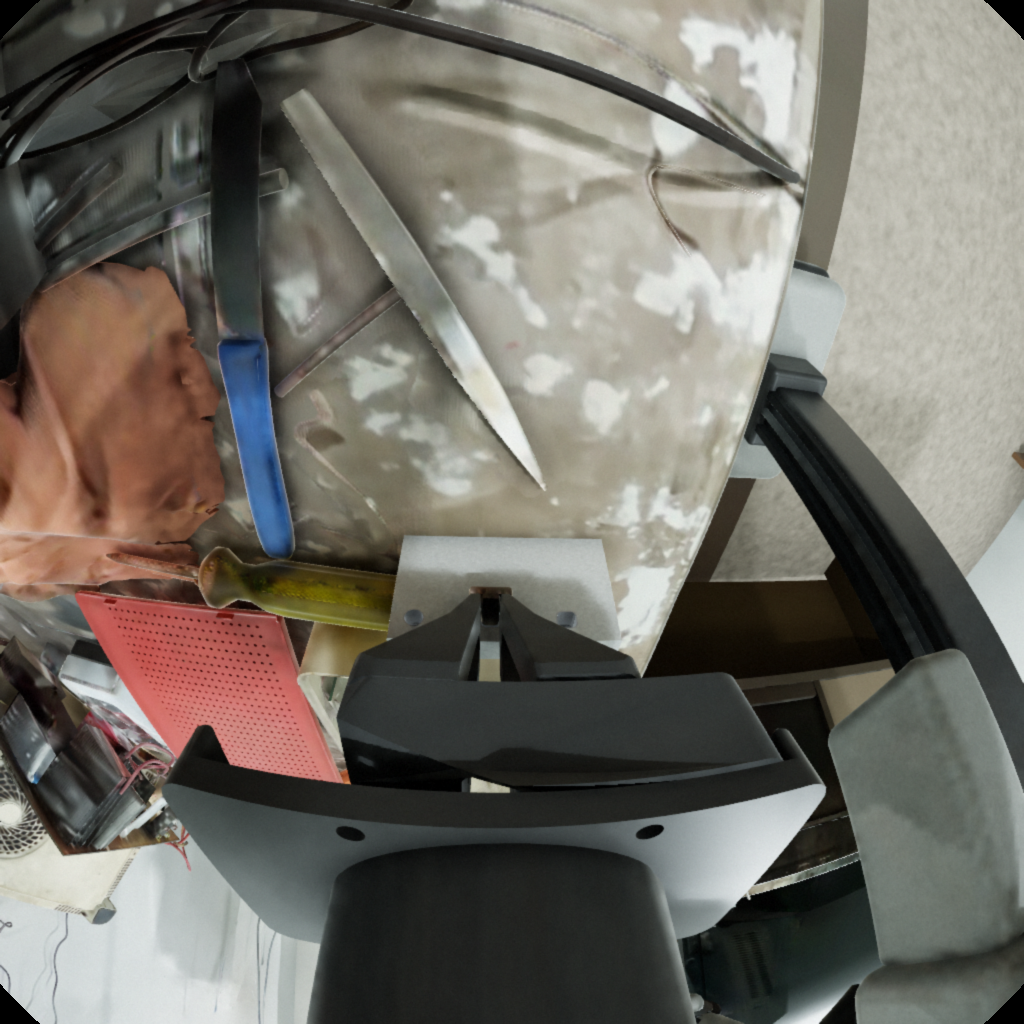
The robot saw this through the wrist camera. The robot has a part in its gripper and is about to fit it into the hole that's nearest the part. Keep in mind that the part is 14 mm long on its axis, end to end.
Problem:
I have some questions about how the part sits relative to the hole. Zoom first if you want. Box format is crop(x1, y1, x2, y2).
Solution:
crop(430, 570, 530, 670)
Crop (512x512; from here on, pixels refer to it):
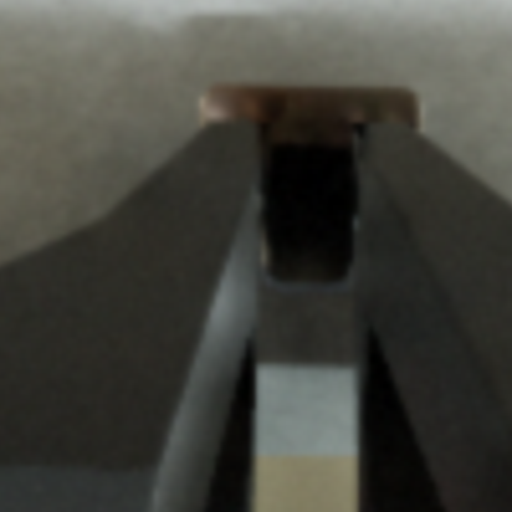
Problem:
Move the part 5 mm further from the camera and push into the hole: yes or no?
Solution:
No. Swing the part's rear end 7.4° nearer to the camera, pivoting on its leading end. Then make that move, and push it straight in.
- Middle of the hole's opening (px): (309, 252)
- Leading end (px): (306, 259)
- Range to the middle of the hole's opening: 17.2 cm
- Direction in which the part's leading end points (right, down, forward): [-0.06, 0.81, 0.58]
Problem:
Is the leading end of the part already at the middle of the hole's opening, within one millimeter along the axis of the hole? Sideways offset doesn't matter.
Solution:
No
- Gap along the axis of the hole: 6 mm
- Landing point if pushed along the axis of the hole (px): (305, 311)
